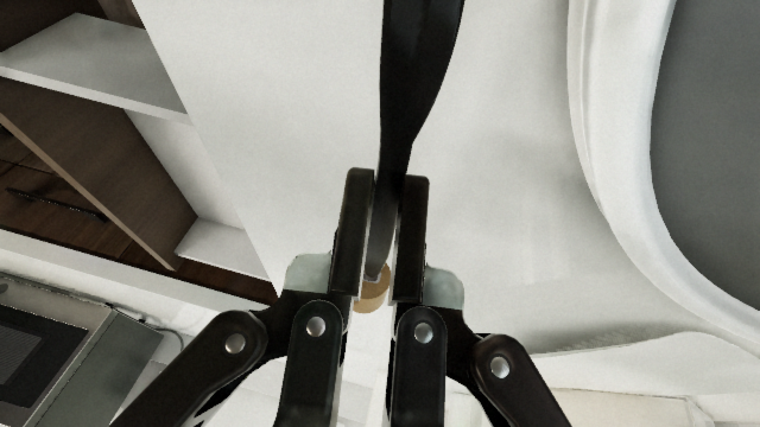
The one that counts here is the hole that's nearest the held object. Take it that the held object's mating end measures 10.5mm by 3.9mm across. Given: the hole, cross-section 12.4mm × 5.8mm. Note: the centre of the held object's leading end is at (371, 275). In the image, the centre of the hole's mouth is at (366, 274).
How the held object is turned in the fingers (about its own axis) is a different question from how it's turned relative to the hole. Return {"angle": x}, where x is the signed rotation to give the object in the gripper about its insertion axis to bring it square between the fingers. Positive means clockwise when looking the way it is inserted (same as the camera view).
{"angle": 10}
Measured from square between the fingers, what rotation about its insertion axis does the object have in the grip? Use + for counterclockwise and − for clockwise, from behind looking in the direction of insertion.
10°
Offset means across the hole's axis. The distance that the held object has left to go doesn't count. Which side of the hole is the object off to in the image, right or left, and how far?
Right, 2.8 mm
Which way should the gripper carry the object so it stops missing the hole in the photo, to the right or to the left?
It should carry it to the left.
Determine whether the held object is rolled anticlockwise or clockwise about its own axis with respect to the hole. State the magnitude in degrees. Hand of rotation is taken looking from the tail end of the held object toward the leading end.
18° anticlockwise
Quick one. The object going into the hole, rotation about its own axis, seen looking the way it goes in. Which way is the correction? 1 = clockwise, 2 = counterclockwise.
1
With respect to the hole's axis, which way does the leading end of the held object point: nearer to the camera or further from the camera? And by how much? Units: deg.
1° further
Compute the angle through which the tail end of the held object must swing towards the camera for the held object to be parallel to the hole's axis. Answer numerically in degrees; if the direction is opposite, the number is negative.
-1
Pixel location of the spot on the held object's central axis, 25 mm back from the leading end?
(374, 255)
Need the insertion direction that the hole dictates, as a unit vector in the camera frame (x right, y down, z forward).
[-0.10, 0.56, 0.83]
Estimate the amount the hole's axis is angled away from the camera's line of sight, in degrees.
23
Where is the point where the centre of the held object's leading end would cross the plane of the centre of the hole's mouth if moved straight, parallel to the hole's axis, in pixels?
(371, 276)
